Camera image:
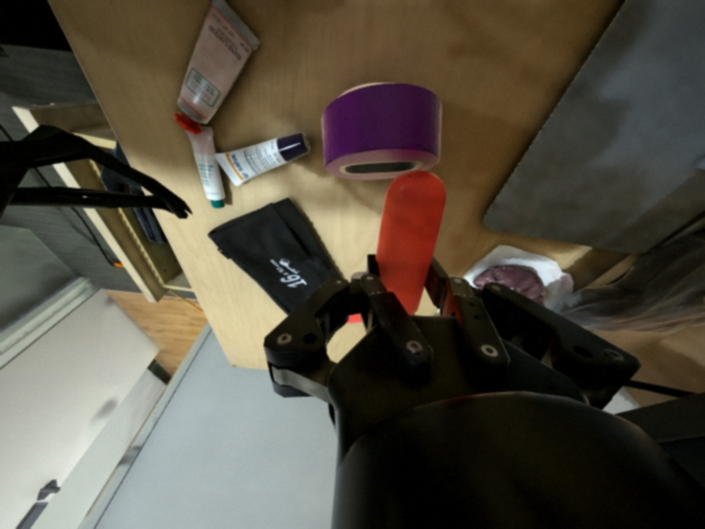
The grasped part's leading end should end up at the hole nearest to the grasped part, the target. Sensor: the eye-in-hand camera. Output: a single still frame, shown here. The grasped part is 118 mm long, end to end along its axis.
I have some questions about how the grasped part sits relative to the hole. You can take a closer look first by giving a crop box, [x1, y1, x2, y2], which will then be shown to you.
[240, 100, 590, 450]
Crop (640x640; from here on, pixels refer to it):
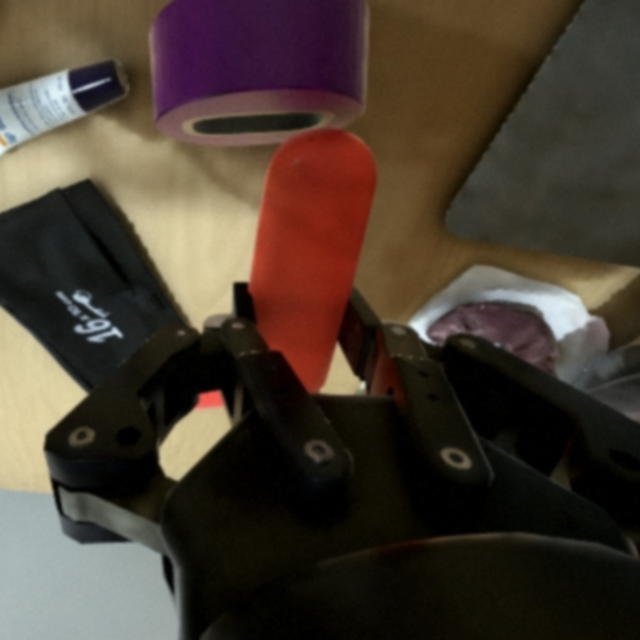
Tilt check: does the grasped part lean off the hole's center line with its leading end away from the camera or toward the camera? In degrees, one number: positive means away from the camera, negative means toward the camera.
-26
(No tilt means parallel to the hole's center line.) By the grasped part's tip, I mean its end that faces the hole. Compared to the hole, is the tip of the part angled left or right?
Right.
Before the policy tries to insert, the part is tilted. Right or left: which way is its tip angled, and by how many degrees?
Right, 8 degrees
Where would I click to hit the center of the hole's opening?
[256, 124]
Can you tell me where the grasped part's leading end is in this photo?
[329, 130]
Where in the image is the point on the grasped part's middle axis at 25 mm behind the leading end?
[314, 206]
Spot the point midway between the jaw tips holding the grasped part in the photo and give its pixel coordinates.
[290, 303]
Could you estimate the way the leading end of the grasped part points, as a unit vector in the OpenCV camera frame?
[0.01, -0.79, -0.61]
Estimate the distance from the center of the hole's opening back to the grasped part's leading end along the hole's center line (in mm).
4 mm
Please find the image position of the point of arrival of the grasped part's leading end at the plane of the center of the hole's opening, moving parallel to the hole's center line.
[329, 115]
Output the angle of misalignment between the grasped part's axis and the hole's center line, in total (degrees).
27°
